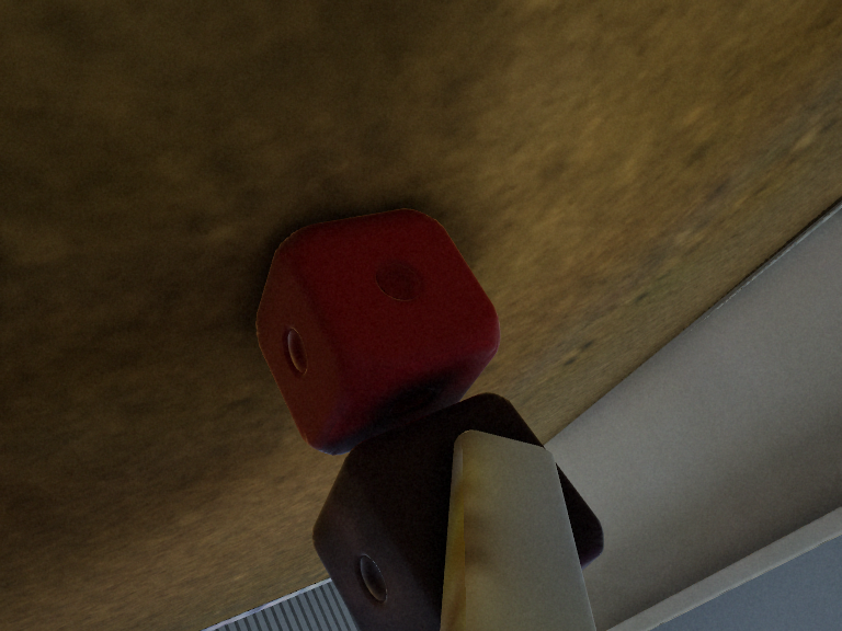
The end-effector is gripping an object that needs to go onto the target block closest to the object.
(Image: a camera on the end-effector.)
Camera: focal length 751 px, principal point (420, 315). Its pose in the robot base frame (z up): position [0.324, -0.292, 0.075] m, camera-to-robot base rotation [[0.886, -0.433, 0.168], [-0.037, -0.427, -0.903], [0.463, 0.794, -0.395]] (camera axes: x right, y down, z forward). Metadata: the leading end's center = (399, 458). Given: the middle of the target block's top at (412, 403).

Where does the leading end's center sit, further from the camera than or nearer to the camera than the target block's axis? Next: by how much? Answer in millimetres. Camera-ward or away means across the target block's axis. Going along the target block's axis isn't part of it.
further, 12.0 mm
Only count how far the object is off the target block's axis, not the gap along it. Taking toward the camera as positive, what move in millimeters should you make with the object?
12.0 mm
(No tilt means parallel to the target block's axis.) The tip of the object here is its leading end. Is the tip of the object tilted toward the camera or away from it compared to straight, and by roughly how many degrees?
Away from the camera, 3°
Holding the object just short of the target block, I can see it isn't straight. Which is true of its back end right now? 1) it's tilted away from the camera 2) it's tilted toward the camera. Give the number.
2
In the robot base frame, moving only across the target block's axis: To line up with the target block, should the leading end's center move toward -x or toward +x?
+x
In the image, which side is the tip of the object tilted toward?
Left
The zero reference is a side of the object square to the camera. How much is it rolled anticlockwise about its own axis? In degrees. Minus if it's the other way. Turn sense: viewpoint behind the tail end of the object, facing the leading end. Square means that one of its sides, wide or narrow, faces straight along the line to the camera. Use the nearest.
-31
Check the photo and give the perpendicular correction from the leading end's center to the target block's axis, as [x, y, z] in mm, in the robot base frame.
[5.9, 12.6, 0.0]
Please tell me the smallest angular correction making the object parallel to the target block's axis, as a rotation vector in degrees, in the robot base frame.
[3, -5, 0]
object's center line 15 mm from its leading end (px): (441, 523)
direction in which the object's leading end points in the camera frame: [-0.53, -0.73, 0.43]
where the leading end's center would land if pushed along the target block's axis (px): (388, 437)
